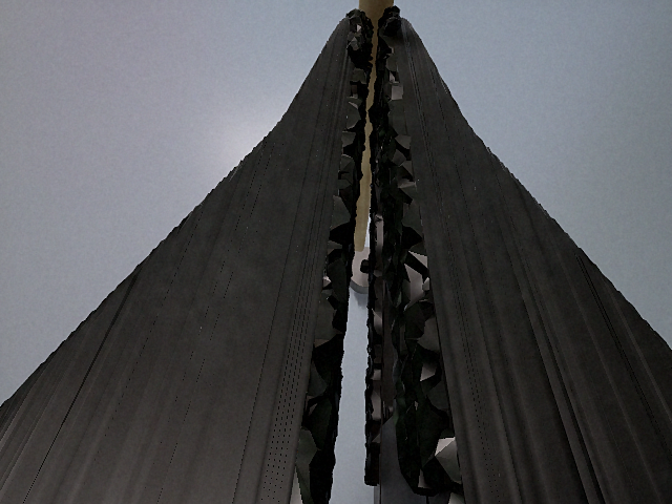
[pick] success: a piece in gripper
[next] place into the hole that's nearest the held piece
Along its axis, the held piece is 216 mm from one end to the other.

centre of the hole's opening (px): (367, 266)
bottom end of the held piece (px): (357, 244)
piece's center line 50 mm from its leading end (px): (359, 219)
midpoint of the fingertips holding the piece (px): (372, 45)
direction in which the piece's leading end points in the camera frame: [0.03, 0.19, 0.98]
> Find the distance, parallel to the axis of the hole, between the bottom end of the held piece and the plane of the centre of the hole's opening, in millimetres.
Hard to tell from nearly end-on: probably 24 to 54 mm. A look from the side would settle it.
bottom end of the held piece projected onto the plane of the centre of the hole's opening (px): (355, 258)
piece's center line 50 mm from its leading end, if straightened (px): (361, 218)
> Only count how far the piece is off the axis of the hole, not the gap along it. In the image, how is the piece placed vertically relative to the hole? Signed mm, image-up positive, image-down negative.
+4.6 mm
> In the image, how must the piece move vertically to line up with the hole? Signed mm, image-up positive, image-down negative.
-4.6 mm
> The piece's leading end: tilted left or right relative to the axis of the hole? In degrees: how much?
right, 0.7 degrees
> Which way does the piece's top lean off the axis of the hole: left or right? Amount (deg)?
left, 0.7 degrees
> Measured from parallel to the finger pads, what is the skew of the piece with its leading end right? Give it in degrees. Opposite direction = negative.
1.0
